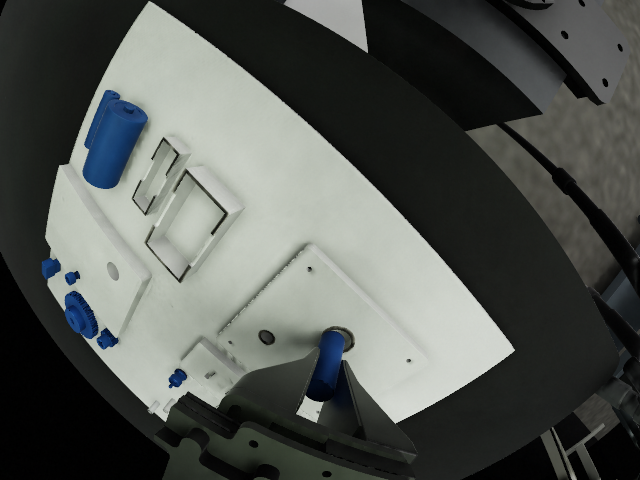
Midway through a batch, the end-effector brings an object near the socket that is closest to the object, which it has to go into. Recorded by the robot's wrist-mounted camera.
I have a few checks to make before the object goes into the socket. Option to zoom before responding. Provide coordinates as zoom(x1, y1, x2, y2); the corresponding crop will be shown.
zoom(270, 310, 380, 420)
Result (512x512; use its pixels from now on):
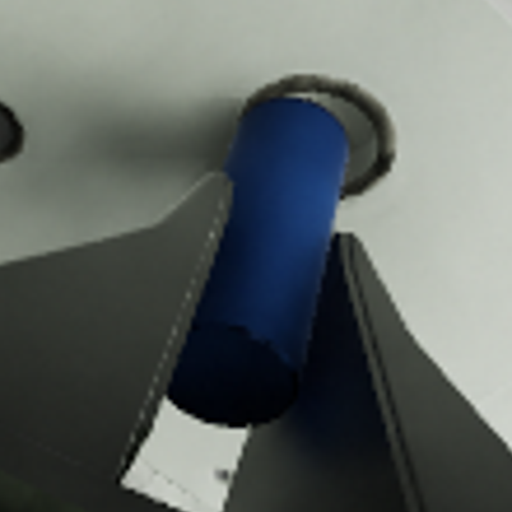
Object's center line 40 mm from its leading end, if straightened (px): [235, 348]
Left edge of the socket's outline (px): [255, 127]
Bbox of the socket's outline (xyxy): [254, 92, 378, 189]
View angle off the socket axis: 38.2°
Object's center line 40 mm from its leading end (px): [239, 326]
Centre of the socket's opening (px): [316, 142]
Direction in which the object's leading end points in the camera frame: [0.18, -0.21, 0.96]
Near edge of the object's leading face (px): [303, 96]
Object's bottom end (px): [292, 142]
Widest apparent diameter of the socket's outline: 124 px
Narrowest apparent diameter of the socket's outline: 96 px
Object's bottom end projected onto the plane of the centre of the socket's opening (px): [294, 135]
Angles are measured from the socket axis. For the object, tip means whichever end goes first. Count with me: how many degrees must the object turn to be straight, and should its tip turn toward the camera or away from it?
5.2 degrees, toward the camera.
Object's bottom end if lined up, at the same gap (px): [314, 149]
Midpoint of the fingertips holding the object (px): [270, 248]
